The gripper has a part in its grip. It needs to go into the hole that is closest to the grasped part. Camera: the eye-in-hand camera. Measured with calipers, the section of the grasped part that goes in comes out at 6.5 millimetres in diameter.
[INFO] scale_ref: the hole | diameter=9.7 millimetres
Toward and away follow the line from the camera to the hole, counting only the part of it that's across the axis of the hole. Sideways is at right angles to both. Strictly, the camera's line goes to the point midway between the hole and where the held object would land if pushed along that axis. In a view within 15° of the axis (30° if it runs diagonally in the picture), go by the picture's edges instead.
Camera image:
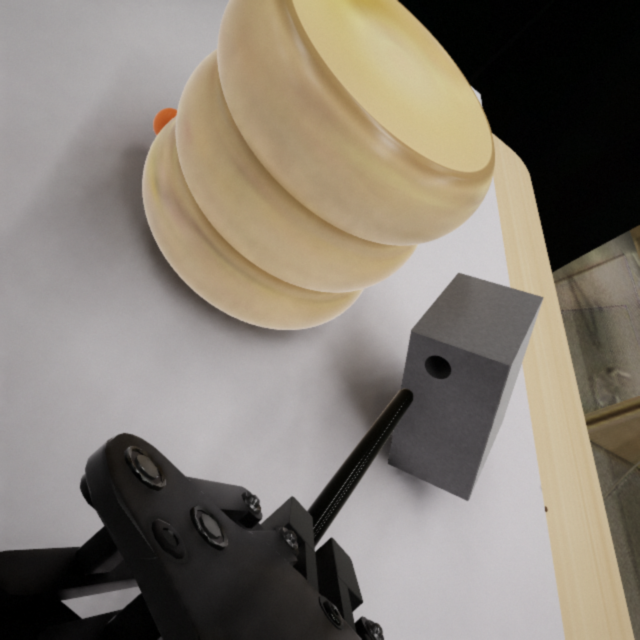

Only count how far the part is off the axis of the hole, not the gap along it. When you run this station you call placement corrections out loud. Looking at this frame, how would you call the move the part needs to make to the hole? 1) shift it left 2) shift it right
2
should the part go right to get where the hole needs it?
yes
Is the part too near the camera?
No
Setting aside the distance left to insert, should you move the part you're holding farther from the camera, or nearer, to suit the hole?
Nearer
